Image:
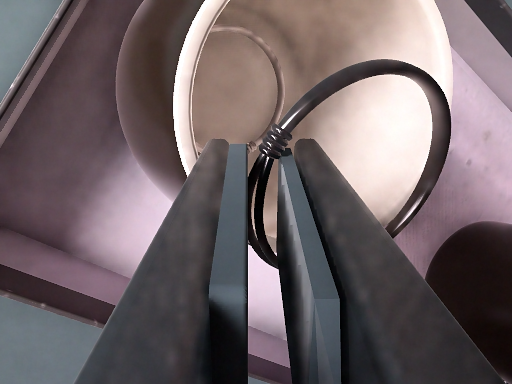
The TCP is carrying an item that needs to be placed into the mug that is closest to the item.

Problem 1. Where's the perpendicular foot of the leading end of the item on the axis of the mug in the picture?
(376, 118)

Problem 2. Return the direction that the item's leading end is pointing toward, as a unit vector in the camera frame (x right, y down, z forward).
[-0.46, -0.50, 0.73]

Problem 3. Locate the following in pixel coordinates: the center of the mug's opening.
(332, 110)

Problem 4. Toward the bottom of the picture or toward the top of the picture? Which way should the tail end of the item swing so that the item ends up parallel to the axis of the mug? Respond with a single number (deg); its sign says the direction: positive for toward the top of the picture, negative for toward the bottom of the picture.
13

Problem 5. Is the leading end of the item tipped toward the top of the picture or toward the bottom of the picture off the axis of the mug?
Up

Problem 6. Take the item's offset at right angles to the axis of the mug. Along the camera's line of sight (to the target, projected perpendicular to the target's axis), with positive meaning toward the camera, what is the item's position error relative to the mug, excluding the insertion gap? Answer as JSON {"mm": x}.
{"mm": 2.8}

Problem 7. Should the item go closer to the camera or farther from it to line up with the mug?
Farther

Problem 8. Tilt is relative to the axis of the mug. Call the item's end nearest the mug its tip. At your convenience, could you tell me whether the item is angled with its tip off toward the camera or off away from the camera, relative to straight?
Toward

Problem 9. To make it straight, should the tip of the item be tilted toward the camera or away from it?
The tip should be tilted 11° away from the camera.

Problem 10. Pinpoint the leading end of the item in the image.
(344, 178)

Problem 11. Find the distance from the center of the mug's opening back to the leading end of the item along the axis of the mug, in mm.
15.7 mm

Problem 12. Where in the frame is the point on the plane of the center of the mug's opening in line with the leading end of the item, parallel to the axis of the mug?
(305, 161)
